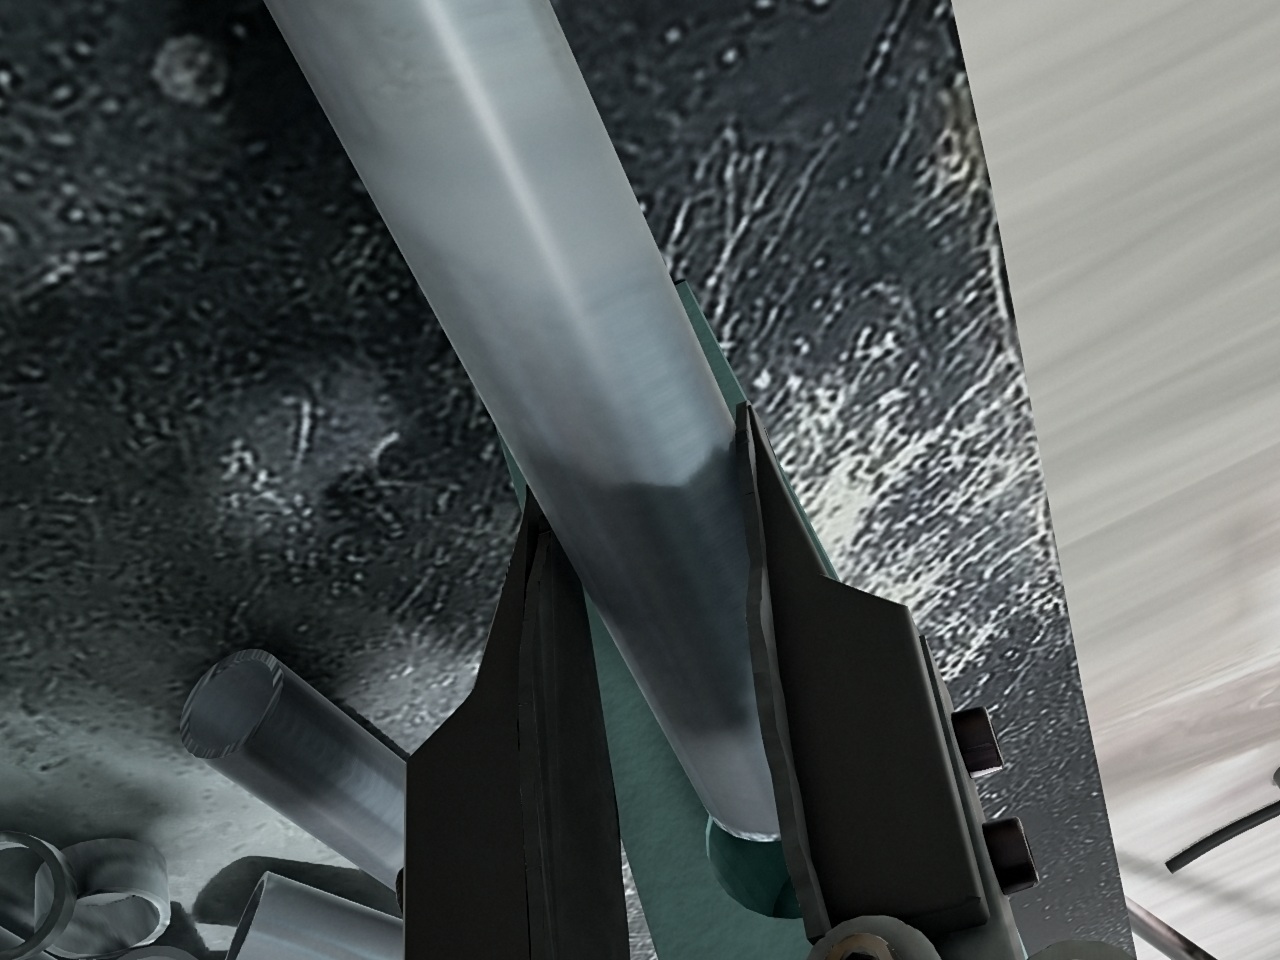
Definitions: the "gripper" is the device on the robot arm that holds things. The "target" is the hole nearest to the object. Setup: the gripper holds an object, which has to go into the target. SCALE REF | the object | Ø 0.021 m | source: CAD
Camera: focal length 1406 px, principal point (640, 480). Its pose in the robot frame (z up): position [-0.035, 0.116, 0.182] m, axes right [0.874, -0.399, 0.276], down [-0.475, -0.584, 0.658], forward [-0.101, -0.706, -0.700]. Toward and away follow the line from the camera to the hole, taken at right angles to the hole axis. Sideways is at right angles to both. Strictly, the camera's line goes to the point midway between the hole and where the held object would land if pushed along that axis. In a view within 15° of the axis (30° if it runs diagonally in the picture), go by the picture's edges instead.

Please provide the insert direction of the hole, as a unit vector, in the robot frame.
[-0.07, -1.00, 0.00]

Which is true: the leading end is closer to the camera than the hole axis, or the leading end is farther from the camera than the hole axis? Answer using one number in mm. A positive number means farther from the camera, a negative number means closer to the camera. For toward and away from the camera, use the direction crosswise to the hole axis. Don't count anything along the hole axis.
5.4

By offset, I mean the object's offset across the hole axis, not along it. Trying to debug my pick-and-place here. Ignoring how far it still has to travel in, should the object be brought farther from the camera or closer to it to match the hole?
Closer

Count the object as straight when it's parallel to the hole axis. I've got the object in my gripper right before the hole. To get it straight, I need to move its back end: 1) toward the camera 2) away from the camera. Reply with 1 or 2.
1

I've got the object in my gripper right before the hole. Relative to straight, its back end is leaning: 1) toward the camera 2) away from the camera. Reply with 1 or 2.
2

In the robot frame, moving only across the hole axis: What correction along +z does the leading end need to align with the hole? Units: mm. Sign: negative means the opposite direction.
5.7
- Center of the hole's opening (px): (796, 826)
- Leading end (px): (787, 768)
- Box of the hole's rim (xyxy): [705, 741, 891, 919]
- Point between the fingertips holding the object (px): (648, 444)
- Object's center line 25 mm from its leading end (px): (710, 613)
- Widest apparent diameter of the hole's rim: 191 px
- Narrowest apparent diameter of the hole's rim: 171 px
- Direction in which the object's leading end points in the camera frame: [0.38, 0.77, 0.51]
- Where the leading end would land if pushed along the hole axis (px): (793, 780)
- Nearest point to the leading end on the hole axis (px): (789, 815)
